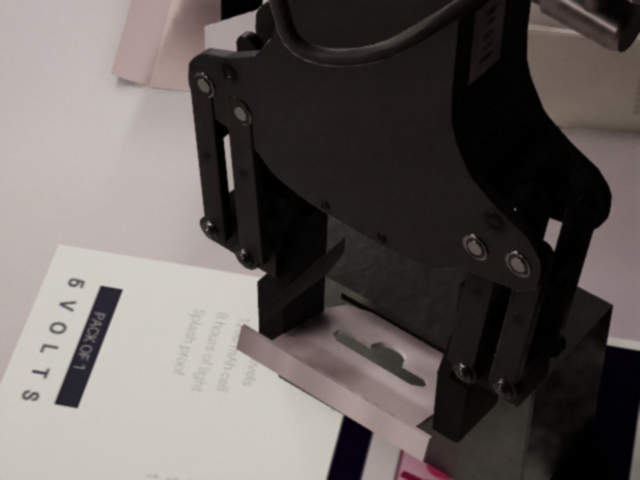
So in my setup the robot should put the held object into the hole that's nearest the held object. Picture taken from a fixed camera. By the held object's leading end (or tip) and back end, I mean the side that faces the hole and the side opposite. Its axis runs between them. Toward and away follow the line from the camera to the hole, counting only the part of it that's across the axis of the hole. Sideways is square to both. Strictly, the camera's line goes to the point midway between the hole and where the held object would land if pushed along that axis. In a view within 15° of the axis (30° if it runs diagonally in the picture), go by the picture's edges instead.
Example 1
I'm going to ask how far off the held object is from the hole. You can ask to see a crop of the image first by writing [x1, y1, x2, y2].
[250, 180, 540, 470]
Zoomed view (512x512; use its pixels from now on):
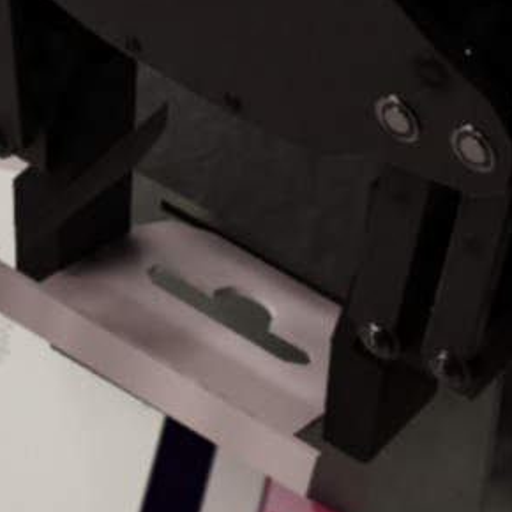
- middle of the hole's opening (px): [285, 272]
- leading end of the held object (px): [287, 280]
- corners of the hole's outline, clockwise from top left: [161, 198], [414, 339], [413, 349], [160, 209]
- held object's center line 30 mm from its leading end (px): [156, 365]
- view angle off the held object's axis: 41 degrees
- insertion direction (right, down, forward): [0.60, -0.55, 0.58]
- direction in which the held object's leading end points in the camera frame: [0.58, -0.32, 0.75]
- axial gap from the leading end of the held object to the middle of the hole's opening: 0.6 mm
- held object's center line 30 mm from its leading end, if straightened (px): [150, 417]
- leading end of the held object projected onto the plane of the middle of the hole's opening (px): [289, 277]

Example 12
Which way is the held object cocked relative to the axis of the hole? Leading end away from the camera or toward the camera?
away

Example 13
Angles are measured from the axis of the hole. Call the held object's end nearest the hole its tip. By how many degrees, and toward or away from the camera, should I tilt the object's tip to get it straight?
15 degrees, toward the camera.

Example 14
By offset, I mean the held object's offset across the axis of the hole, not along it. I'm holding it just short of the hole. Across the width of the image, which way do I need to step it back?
To the left.

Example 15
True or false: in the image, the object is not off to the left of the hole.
True

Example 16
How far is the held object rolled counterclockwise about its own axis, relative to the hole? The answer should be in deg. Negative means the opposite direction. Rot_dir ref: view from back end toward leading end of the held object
-1
